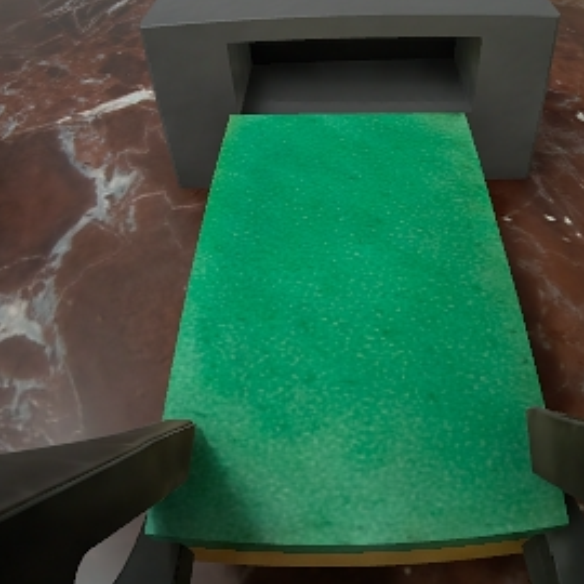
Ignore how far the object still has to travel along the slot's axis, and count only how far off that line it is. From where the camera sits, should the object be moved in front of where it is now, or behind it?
in front
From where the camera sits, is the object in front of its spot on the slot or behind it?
behind
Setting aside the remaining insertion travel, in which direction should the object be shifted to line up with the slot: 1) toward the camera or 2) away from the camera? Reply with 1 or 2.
1
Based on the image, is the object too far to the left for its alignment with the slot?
Yes
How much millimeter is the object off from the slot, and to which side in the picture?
3.0 mm to the left
